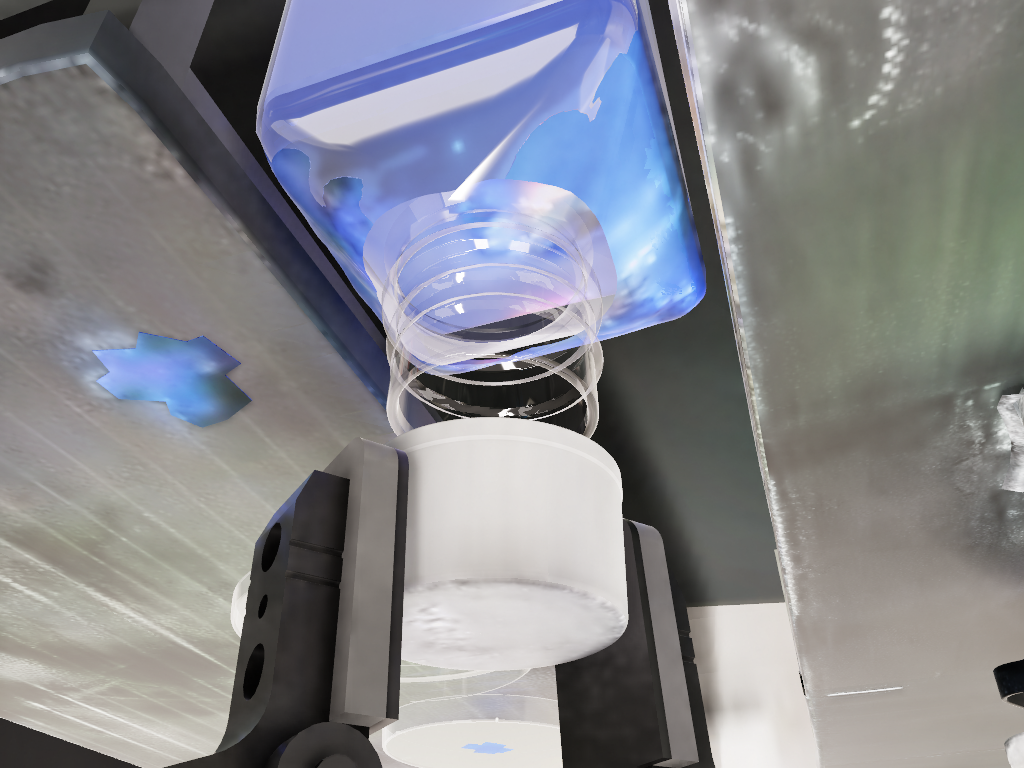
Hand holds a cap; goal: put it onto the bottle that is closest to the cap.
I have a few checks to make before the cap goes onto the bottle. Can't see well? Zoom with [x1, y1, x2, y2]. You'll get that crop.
[330, 220, 800, 690]
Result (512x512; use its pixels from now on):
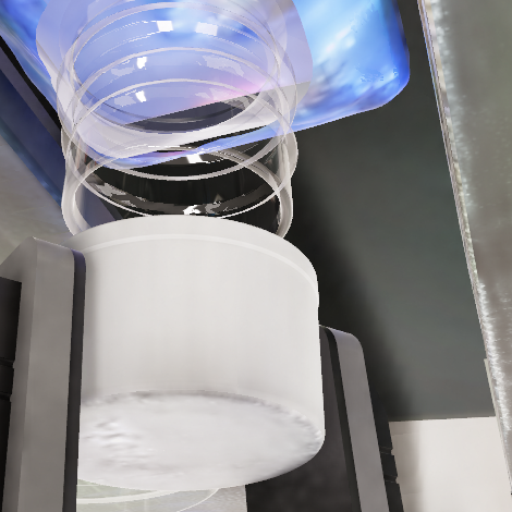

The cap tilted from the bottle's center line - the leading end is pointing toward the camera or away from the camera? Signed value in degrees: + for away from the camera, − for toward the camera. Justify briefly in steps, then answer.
If it were straight, the cap would be seen about 60° from end-on
It's seen about 62° from end-on
Its back end leans 62 - 60 = 2° away from the camera, so its leading end points toward the camera
=> -2

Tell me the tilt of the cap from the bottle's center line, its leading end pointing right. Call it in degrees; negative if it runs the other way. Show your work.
Leading end at [175, 289]
20 mm back along its center line: [174, 423]
If it were straight, that would be at [174, 421]
The difference has a component of 0.1 px left
At about 7.57 px/mm, that's 0.1 / 7.57 = 0.0 mm
Its back end leans asin(0.0 / 20) = 0° that way
=> 0

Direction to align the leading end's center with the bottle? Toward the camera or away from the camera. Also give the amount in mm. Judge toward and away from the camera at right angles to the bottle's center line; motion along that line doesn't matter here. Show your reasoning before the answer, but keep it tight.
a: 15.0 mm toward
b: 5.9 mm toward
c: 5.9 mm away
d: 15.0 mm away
Leading end at [175, 289], bottle at [176, 219]
Gap along the axis ≈ 8.3 mm
Pushed straight on, it lands at [175, 241]
Its miss has a component of 22.4 px away from the camera
Scale that way ≈ 3.77 px/mm
Offset = 22.4 / 3.77 = 5.9 mm
=> b

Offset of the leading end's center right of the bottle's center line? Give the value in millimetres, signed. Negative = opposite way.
-0.2

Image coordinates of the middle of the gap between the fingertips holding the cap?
[171, 349]

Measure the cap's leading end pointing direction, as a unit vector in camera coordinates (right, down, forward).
[-0.01, -0.82, 0.57]
